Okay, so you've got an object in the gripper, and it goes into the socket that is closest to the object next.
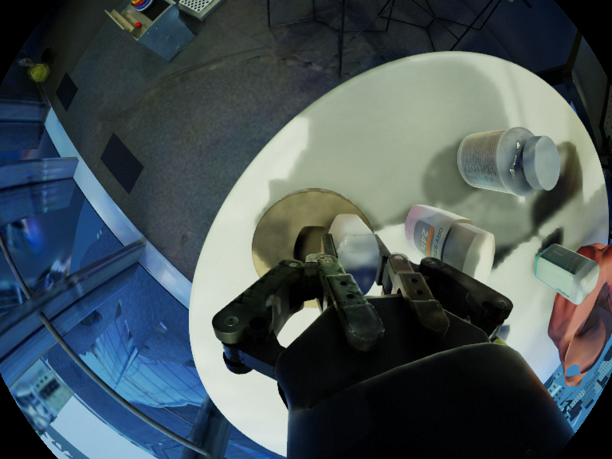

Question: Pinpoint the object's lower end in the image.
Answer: (345, 241)

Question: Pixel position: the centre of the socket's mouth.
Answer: (313, 255)

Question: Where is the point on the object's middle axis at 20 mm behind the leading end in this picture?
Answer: (350, 253)

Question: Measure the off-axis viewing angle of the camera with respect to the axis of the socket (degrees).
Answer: 20.8

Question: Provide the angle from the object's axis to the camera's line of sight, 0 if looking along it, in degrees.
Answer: 25.9

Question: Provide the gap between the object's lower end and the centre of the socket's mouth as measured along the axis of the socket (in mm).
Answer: 5.0

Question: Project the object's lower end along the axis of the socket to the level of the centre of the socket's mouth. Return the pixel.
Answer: (344, 239)

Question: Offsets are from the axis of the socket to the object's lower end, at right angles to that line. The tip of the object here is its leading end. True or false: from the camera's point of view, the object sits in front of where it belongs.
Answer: True

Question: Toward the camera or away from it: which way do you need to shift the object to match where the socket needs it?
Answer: Away

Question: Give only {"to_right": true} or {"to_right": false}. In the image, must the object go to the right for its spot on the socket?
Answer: {"to_right": false}

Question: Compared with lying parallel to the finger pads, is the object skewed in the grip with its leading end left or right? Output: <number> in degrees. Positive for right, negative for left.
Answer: -0.7

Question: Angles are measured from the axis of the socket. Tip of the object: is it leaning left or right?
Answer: Left.

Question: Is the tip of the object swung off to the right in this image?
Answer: No.

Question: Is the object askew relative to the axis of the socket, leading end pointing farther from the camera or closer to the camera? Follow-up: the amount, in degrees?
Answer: 6.6 degrees closer
